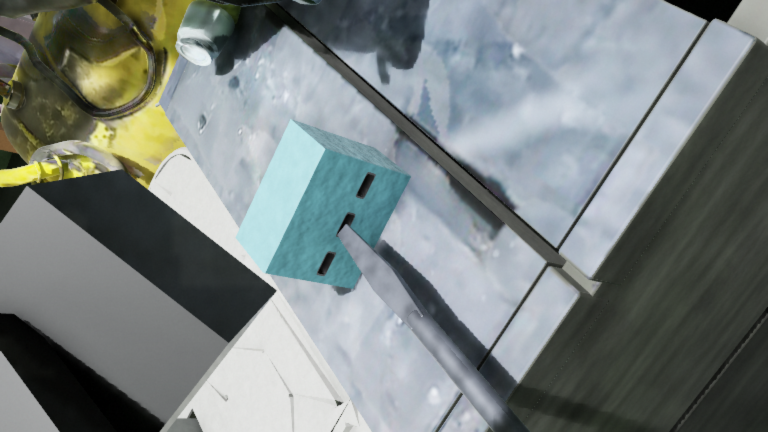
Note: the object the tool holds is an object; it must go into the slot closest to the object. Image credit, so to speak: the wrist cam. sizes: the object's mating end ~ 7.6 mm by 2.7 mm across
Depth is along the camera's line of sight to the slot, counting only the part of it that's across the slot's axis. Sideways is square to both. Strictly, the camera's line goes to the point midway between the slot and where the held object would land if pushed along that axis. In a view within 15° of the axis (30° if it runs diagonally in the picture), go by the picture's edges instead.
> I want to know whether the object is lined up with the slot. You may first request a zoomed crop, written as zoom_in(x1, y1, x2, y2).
zoom_in(290, 190, 390, 290)
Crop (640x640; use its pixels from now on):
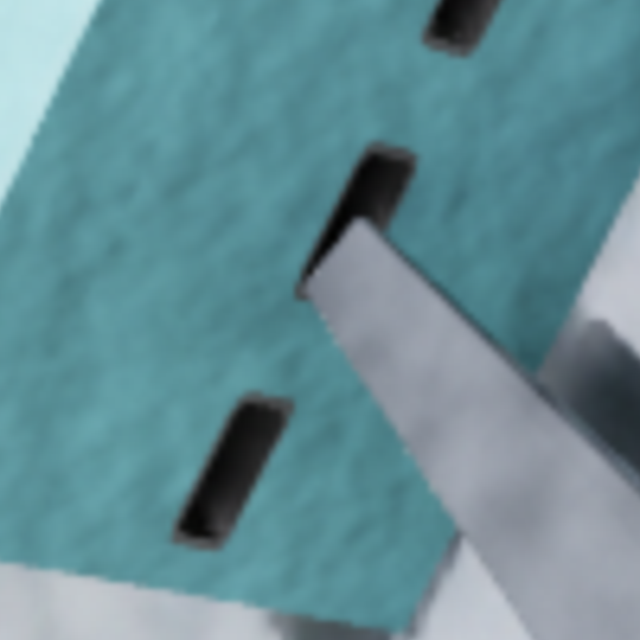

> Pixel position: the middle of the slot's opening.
(356, 225)

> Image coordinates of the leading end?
(334, 252)

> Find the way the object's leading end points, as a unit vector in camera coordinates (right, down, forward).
[-0.48, -0.51, 0.71]

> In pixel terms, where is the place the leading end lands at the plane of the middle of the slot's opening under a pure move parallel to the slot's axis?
(308, 226)

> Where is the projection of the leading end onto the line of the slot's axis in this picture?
(383, 251)

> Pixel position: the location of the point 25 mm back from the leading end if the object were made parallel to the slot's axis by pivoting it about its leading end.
(584, 500)

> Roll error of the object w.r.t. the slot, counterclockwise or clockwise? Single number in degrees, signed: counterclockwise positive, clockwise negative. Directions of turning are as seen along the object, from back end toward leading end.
-13

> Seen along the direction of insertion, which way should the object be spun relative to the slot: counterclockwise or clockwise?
It should be spun counterclockwise.

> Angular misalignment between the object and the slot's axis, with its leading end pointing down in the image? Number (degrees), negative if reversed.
-4

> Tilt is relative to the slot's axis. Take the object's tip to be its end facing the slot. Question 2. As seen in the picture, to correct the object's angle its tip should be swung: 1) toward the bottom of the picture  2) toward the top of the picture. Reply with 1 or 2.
1

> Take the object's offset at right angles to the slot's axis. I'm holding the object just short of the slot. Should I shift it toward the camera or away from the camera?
I should shift it away from the camera.

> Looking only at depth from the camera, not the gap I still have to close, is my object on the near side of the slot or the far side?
It's on the near side.

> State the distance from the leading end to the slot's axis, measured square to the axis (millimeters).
3 mm

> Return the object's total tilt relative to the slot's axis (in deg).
4 degrees
